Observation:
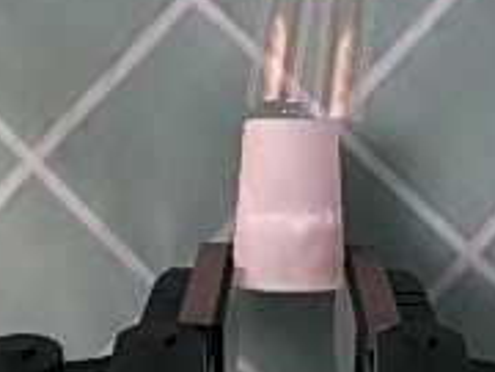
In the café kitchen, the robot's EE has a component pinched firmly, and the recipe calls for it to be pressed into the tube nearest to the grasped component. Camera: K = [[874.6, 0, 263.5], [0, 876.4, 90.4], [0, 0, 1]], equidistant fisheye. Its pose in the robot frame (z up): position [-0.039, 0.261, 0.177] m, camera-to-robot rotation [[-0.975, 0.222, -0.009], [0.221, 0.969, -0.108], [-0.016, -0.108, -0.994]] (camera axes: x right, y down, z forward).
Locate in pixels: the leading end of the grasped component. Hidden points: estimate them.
(291, 120)

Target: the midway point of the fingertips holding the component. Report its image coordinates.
(287, 308)

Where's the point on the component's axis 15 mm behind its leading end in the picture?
(289, 208)

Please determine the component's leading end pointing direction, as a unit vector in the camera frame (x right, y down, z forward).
[0.02, -1.00, 0.09]

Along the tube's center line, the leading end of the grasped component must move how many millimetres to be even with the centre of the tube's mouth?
1.8 mm

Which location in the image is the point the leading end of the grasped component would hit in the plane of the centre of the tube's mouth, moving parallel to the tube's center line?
(292, 110)

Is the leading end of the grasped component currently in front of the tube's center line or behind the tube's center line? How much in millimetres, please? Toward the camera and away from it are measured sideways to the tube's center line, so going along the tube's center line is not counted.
Hard to tell from this view: somewhere between 8.0 mm in front and 15.0 mm behind. I'd look again from closer, or from another side.

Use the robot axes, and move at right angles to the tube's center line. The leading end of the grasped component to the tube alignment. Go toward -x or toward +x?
-x

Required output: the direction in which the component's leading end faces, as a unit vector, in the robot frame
[-0.24, -0.97, 0.02]

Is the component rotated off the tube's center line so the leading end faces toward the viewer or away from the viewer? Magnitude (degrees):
1.3° toward

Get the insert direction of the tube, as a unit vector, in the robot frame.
[-0.35, -0.93, 0.00]

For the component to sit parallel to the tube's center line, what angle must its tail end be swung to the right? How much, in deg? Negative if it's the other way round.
-7.0

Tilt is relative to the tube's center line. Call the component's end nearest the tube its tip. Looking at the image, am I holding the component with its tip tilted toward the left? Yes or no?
Yes

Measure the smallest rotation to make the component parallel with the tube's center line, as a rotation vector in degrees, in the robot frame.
[1, 0, -7]
